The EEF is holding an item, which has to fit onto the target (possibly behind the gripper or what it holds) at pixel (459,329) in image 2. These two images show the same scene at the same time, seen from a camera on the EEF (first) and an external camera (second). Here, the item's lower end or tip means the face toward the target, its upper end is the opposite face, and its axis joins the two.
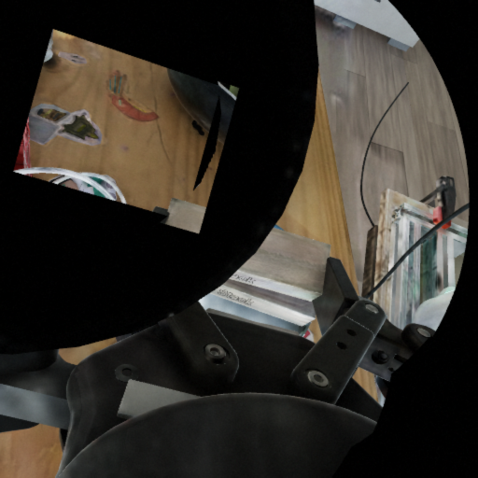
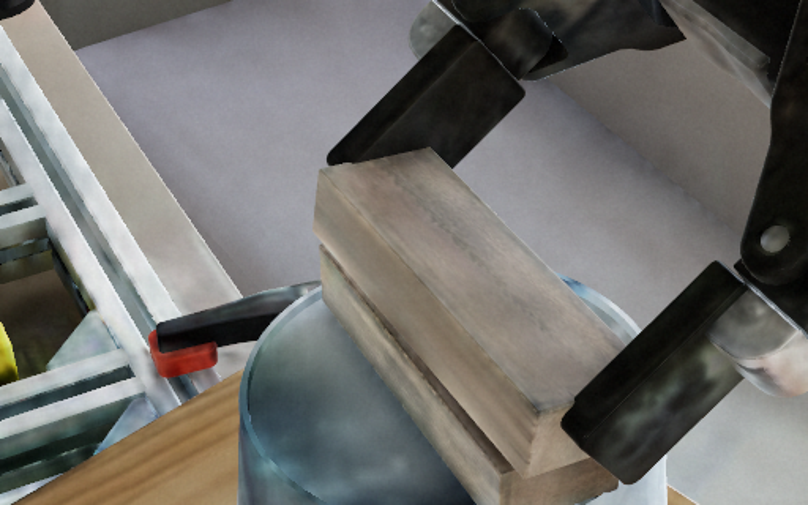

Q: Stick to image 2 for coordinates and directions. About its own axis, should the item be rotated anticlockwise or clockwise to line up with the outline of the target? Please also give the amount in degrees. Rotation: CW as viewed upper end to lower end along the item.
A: 4° clockwise
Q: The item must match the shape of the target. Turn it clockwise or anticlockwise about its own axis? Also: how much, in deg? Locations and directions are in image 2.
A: 4° clockwise
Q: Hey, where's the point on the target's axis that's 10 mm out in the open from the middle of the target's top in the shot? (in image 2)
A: (459, 287)
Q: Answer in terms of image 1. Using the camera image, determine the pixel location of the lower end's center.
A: (240, 256)
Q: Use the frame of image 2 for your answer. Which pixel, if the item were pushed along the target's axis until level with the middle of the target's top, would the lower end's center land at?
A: (466, 354)
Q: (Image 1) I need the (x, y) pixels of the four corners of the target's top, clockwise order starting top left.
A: (182, 220), (323, 274), (316, 320), (165, 265)
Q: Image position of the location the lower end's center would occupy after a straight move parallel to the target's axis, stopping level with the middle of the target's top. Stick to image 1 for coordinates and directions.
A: (237, 261)
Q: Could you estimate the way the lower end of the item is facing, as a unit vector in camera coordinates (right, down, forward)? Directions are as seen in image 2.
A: [-0.12, 0.80, 0.58]
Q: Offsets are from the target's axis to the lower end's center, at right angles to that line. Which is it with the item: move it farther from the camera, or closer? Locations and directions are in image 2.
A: Move it farther from the camera, 7 mm.
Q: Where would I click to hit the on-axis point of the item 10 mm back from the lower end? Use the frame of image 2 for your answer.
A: (473, 286)
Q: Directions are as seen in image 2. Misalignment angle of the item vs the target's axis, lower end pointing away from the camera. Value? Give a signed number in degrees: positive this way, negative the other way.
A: -1
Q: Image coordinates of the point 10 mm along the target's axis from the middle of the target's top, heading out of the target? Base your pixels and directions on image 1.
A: (256, 261)
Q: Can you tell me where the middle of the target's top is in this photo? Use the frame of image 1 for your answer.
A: (249, 269)
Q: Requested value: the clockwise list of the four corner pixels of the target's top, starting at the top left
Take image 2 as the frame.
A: (315, 242), (427, 208), (626, 429), (499, 477)
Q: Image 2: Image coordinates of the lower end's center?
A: (466, 330)
